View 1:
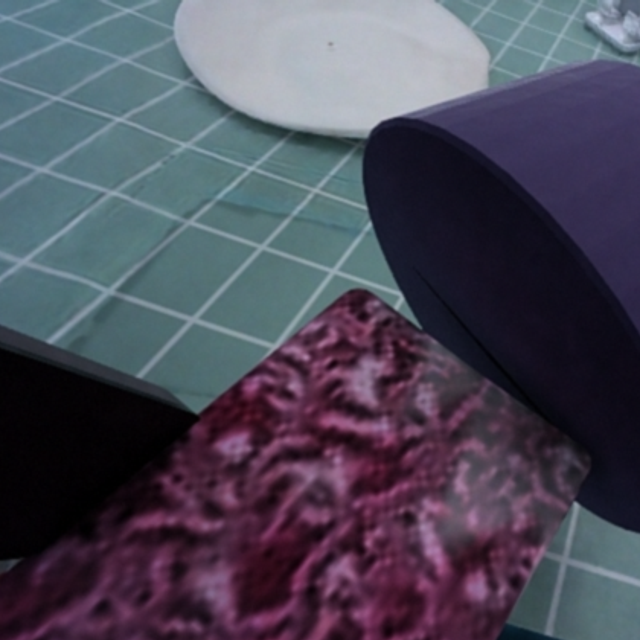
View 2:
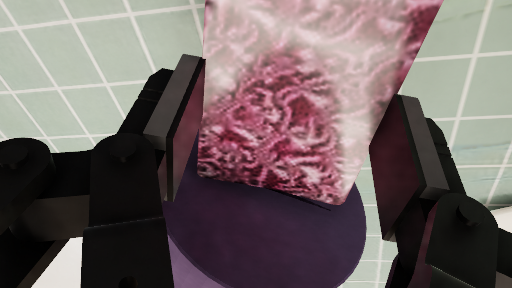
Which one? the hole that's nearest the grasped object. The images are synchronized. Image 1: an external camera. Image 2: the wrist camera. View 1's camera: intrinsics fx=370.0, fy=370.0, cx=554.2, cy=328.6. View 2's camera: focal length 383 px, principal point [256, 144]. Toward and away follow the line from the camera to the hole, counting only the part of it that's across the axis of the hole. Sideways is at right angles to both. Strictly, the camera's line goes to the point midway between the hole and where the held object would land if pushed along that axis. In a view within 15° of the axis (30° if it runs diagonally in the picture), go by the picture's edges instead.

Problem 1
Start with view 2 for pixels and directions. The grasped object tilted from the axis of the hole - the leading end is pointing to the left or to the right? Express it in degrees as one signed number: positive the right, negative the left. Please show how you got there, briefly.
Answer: Leading end at [269, 190]
50 mm back along its center line: [298, 82]
If it were straight, that would be at [335, 96]
The difference has a component of 38.5 px to the left
At about 3.48 px/mm, that's 38.5 / 3.48 = 11.1 mm
Its tail end leans asin(11.1 / 50) = 13° that way, so its leading end points to the right
Answer: 13
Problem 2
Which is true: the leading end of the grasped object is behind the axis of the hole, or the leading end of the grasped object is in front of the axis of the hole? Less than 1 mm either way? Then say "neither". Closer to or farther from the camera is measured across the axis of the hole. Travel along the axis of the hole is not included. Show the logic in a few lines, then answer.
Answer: View 2: leading end at [269, 190], hole at [267, 186]
View 1: leading end at [473, 367], hole at [493, 359]
Let g be the gap along the axis, d the offset away from view 2's camera, and s the offset to the right in view 2
s ≈ 1.6 mm
In view 2 it looks -0.8 mm out along the axis: 0.66 g + 0.75 d - 0.01 s = -0.8
In view 1 it looks 3.7 mm out along the axis: 0.96 g + 0.29 d - 0.02 s = 3.7
Solving: g = 5.7 mm, d = -6.1 mm
Answer: In front
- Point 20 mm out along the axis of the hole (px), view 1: [408, 422]
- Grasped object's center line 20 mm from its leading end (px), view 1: [394, 459]
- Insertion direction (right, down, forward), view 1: [0.71, -0.54, 0.46]
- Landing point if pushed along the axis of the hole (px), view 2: [264, 198]
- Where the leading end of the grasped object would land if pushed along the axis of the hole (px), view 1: [497, 350]
